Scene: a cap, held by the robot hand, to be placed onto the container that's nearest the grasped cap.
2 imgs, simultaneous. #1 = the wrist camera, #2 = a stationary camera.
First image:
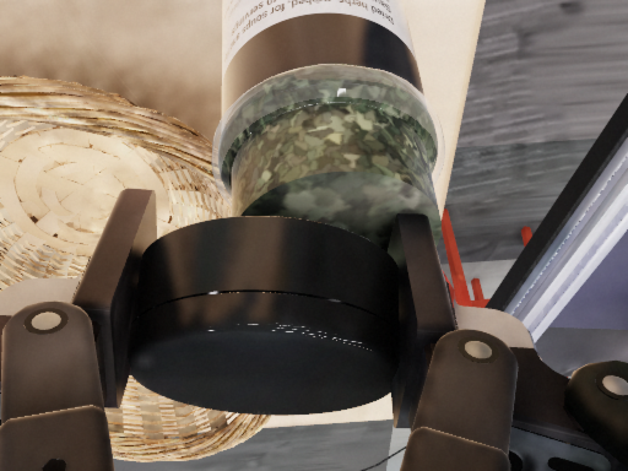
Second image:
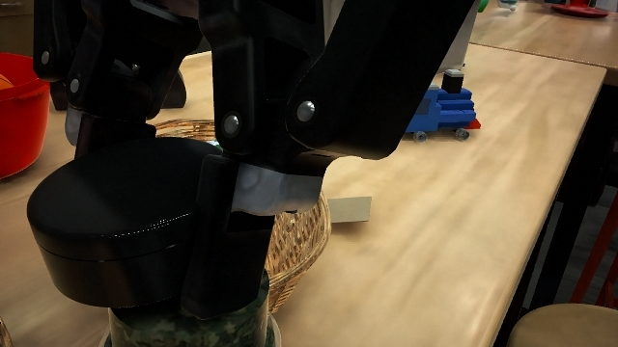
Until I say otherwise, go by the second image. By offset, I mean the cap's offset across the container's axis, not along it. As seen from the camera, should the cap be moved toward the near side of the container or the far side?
near

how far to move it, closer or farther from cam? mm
closer, 9 mm

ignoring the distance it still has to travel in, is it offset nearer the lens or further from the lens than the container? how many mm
further from the lens, 9 mm

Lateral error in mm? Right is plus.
-10 mm

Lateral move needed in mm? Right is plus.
10 mm

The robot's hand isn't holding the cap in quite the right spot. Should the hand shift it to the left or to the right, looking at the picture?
It should shift it to the right.

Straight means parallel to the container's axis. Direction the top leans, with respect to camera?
Toward the camera.

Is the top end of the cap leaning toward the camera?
Yes

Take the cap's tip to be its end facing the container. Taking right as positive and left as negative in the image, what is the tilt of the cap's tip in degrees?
9°

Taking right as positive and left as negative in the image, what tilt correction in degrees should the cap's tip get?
-9°

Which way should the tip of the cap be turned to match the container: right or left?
Left
